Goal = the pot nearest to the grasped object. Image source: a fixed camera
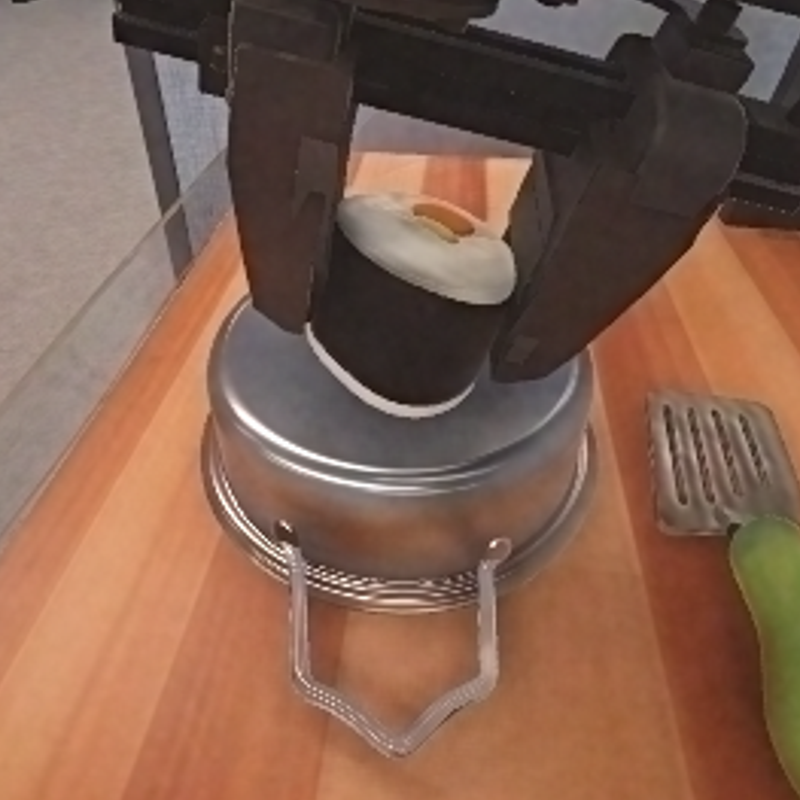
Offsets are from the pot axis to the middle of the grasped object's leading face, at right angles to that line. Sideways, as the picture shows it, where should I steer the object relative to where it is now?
Further right
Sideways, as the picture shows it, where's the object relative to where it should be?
Too far left
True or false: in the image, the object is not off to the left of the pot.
False
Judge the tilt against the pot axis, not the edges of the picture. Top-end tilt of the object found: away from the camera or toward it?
The top end is tilted 4° away from the camera.
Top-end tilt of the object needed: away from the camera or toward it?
The top end needs tilting 4° toward the camera.
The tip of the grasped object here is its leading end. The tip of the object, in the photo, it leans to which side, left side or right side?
left
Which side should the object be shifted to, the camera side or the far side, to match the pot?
The far side, 16.2 mm.
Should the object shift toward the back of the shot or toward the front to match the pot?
Toward the back
